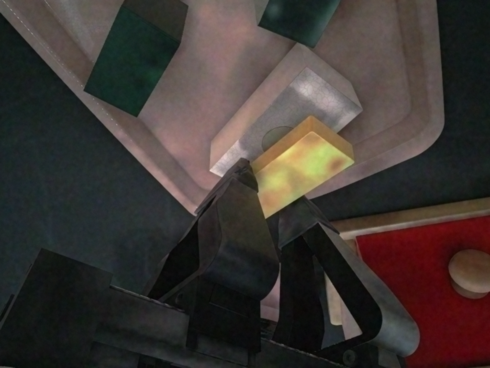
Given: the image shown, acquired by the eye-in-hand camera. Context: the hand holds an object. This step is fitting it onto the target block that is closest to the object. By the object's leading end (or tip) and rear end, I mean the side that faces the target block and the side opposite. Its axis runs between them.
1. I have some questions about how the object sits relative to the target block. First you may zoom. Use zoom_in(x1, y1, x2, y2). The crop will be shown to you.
zoom_in(150, 60, 390, 300)
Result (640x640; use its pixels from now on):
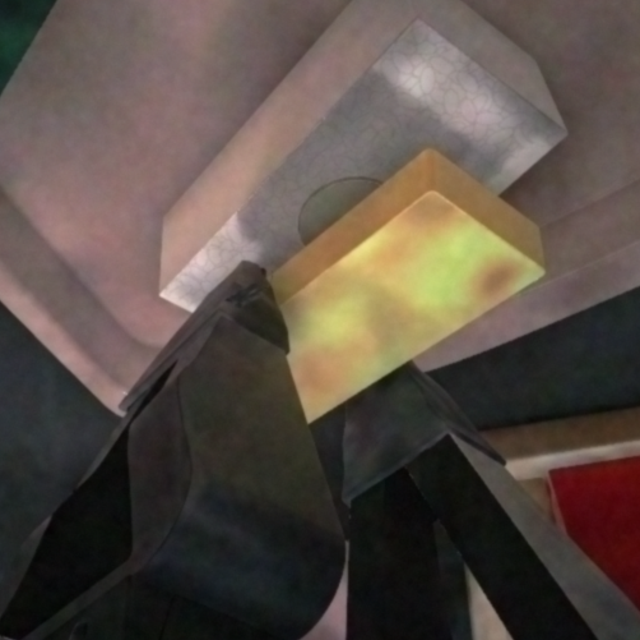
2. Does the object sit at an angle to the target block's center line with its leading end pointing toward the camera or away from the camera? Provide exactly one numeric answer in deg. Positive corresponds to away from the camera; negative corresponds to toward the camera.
-4
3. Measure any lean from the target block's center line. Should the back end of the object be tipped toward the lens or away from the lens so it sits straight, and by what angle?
Toward the lens, 4°
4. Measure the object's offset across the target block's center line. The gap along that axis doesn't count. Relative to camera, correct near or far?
Near
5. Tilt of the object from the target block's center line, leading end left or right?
Right
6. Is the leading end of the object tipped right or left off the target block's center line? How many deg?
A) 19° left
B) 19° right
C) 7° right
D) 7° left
C
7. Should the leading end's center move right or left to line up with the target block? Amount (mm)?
Right, 7.0 mm
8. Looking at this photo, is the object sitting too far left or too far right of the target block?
It's sitting too far left.
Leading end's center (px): [322, 309]
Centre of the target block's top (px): [351, 225]
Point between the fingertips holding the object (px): [313, 317]
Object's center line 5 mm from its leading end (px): [321, 331]
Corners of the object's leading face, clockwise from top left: [147, 374], [429, 144], [542, 228], [247, 426]
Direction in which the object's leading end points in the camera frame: [0.09, -0.76, 0.64]
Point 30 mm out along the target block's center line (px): [371, 350]
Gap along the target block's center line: 10.9 mm
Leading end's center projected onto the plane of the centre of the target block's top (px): [318, 268]
